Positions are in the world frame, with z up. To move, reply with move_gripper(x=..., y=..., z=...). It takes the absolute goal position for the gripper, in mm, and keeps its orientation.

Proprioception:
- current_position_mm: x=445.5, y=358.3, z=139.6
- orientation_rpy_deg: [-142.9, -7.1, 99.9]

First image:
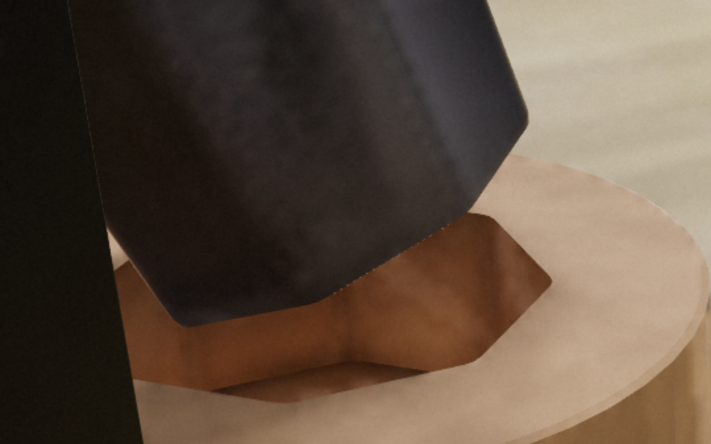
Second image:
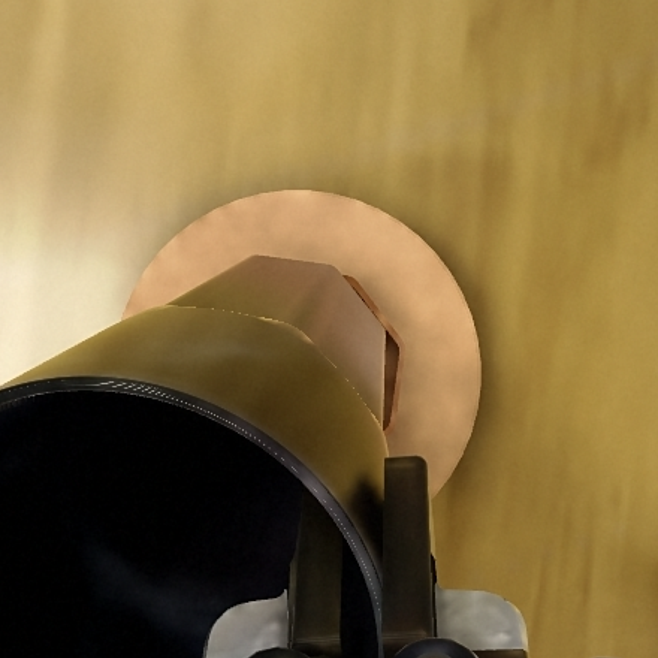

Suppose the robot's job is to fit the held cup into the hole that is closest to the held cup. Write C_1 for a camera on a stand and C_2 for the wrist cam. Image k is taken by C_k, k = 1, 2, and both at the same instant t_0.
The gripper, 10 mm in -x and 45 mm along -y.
move_gripper(x=435.5, y=313.3, z=139.6)
